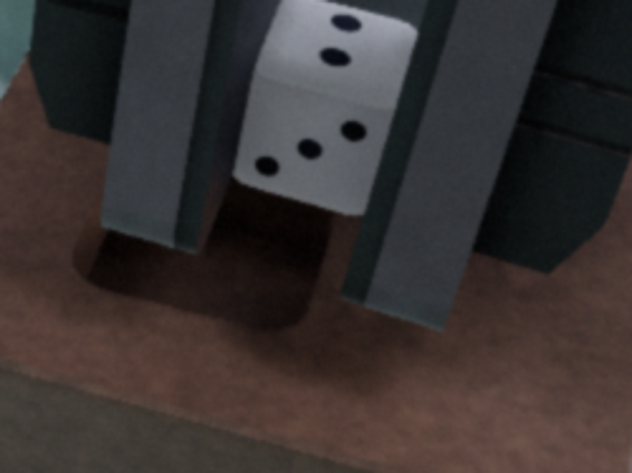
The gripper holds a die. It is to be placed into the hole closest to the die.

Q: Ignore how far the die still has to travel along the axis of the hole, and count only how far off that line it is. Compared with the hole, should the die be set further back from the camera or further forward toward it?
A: Further forward
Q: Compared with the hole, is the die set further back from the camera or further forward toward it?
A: Further back
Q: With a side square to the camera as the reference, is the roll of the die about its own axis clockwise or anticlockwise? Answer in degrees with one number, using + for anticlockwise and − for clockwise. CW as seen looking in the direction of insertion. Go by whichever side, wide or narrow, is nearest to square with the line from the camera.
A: -2
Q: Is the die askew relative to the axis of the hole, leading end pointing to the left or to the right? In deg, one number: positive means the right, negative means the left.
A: -5
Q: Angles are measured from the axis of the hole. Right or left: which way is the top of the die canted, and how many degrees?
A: Right, 5 degrees
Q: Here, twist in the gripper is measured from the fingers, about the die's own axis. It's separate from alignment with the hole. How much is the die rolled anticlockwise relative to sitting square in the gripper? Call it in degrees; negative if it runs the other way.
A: 1
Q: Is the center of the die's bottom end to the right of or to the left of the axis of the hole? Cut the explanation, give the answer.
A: Right
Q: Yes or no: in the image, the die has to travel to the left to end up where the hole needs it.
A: Yes
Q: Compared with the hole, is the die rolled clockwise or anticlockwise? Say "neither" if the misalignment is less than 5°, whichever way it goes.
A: neither
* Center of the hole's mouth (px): x=205, y=233
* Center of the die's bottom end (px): x=308, y=164
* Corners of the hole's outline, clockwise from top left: x=124, y=139, x=345, y=190, x=298, y=340, x=60, y=278
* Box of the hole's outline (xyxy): [60, 139, 345, 340]
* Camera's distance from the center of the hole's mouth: 15.3 cm
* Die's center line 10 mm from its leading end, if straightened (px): x=324, y=55
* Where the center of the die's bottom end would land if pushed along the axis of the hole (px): x=300, y=224
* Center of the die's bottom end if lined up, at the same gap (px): x=211, y=173
